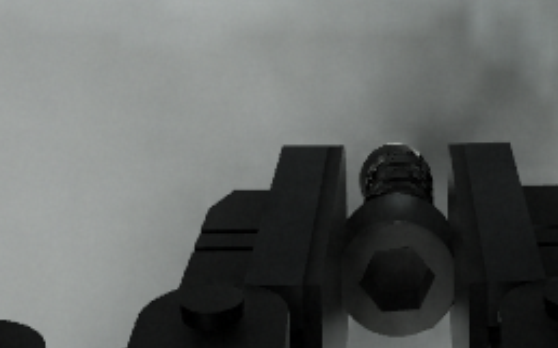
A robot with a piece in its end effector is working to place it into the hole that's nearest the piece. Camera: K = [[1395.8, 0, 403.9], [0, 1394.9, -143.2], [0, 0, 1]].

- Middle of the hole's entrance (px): [394, 179]
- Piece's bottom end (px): [399, 181]
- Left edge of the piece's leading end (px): [365, 180]
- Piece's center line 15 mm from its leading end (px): [398, 229]
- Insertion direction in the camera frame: [-0.11, 0.14, 0.98]
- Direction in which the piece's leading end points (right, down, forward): [0.01, -0.13, 0.99]
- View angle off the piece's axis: 21 degrees
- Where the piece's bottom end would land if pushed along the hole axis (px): [394, 176]
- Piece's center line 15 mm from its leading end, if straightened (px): [412, 192]
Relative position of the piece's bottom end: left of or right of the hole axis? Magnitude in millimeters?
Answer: 0.1 mm left
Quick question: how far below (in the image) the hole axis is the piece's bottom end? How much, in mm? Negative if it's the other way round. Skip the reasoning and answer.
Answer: -0.4
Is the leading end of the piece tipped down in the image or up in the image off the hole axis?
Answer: Up
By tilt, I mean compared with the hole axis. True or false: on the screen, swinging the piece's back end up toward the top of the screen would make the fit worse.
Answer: False
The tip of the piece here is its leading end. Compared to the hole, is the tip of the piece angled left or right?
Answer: Right.
